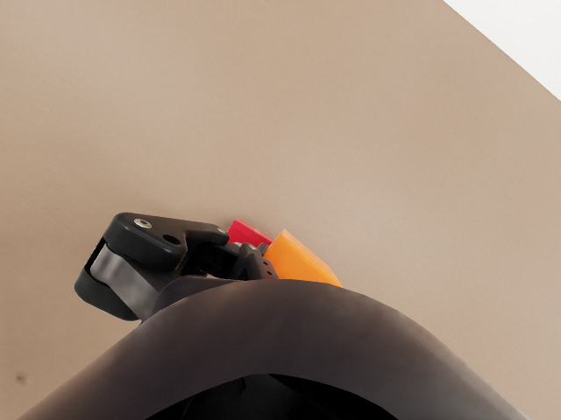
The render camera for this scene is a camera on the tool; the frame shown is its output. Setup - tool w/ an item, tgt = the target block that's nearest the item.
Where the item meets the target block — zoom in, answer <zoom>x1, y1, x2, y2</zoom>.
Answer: <zoom>130, 130, 420, 420</zoom>
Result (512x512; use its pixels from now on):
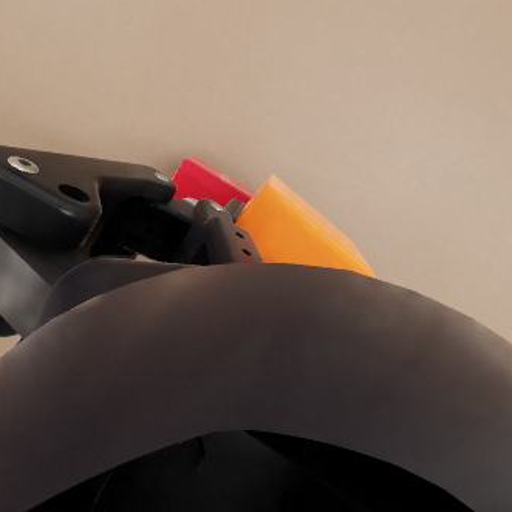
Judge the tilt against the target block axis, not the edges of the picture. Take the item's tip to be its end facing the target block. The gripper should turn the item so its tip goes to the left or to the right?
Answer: So the tip goes to the left.
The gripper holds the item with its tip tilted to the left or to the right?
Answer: The tip is tilted to the right.
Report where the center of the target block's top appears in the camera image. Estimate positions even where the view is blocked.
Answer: [201, 225]
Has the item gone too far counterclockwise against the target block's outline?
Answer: No
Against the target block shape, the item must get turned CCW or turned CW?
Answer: CCW
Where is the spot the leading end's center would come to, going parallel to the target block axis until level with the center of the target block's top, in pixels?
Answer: [276, 242]
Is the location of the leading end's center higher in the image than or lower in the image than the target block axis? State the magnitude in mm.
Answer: 9 mm lower
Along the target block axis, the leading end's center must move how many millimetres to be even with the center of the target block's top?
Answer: Can't tell exactly from nearly end-on: probably 0 to 19 mm. A look from the side would settle it.
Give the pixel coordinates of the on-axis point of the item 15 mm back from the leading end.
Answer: [278, 255]
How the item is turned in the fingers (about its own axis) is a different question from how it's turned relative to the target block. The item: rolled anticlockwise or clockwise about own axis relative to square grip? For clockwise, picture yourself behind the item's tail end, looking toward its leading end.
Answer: clockwise
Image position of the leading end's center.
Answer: [278, 246]
